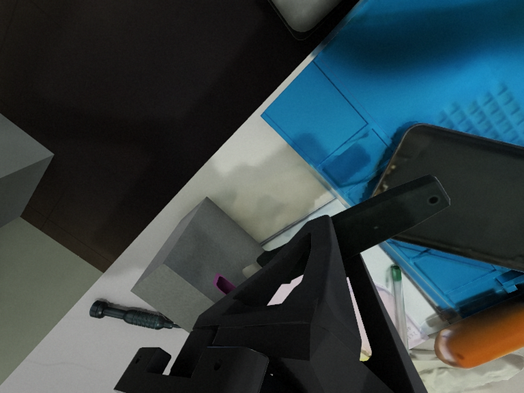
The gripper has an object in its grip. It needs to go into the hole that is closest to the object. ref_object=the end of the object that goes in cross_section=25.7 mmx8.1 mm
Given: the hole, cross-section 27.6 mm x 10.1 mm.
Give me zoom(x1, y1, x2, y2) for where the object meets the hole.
zoom(150, 130, 380, 360)
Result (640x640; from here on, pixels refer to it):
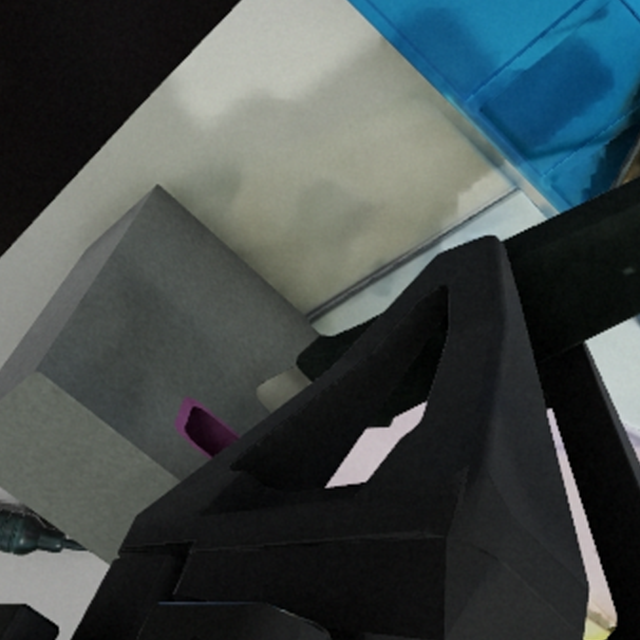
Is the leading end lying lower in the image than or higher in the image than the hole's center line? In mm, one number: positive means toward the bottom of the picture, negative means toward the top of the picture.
-1
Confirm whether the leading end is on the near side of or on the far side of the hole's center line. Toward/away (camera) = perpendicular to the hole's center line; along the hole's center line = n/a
Far side
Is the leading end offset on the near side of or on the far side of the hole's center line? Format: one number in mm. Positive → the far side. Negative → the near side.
2
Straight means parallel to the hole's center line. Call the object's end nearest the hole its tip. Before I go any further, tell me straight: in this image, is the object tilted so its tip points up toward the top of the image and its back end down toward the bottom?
Yes
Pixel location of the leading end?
(278, 418)
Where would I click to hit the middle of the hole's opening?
(230, 451)
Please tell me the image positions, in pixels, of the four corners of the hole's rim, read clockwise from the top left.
(194, 401), (275, 468), (267, 501), (182, 433)
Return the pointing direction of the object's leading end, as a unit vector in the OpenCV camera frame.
[-0.75, 0.48, 0.44]
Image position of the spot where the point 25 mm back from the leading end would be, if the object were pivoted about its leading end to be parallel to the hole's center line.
(356, 367)
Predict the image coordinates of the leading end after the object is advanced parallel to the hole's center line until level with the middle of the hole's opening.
(234, 446)
